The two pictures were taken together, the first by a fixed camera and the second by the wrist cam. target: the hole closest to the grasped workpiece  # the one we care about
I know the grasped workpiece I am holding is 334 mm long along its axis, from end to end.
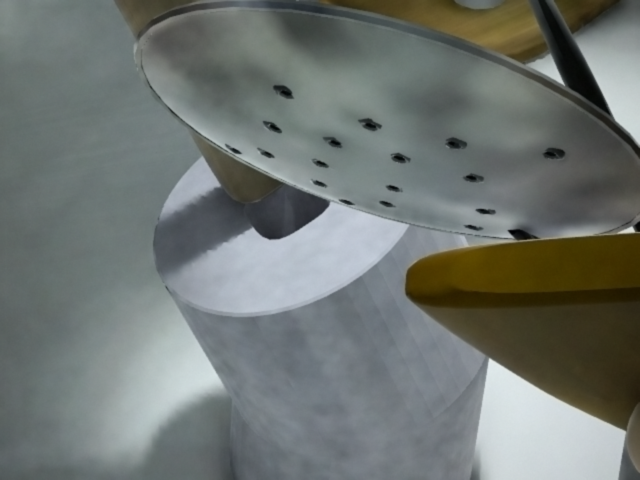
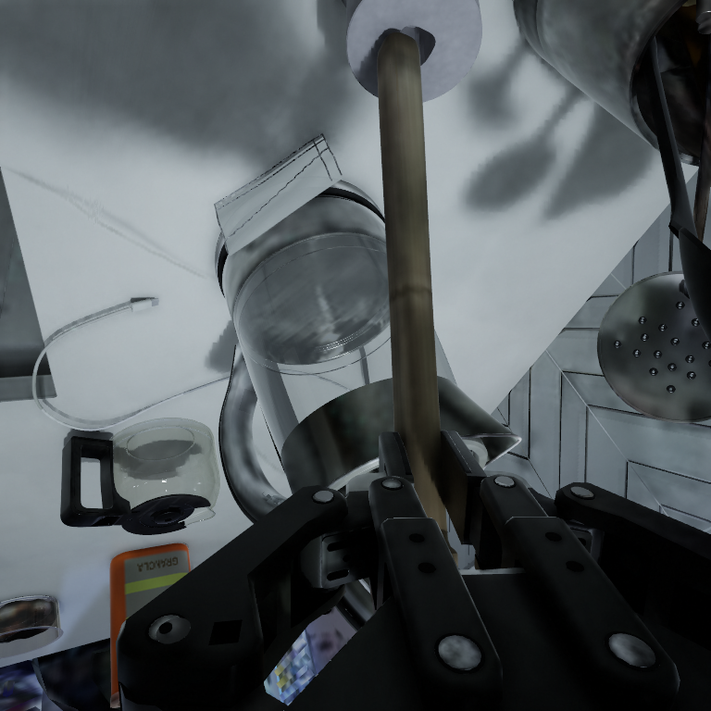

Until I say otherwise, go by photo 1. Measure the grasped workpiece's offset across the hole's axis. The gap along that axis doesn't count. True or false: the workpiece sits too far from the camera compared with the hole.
True
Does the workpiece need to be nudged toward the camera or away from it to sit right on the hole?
Toward it
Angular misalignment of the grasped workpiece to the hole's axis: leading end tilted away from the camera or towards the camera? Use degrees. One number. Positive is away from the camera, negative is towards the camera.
0.6
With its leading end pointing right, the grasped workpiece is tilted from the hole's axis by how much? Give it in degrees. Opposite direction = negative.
1.1
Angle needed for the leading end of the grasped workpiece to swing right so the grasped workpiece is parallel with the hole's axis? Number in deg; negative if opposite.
-1.1
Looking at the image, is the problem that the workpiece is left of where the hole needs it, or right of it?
It's left of it.
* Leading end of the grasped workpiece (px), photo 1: (262, 177)
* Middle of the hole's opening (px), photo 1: (287, 203)
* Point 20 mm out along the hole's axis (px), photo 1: (255, 143)
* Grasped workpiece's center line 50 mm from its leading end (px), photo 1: (176, 25)
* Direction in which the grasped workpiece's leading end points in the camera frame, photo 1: [0.36, 0.66, 0.66]
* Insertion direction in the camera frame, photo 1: [0.35, 0.67, 0.65]
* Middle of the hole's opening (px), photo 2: (413, 47)
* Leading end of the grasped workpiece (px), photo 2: (397, 47)
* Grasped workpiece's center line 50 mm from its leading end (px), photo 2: (401, 124)
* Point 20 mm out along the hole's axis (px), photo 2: (415, 75)
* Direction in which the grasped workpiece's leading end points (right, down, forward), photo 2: [0.00, -0.94, 0.35]
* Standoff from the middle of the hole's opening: 4 mm
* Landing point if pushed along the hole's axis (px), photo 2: (397, 42)
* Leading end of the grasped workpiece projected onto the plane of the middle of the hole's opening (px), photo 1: (267, 189)
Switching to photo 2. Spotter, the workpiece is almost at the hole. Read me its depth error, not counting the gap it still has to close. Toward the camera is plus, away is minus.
+4 mm
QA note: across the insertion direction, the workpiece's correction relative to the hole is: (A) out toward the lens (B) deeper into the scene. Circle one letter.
B
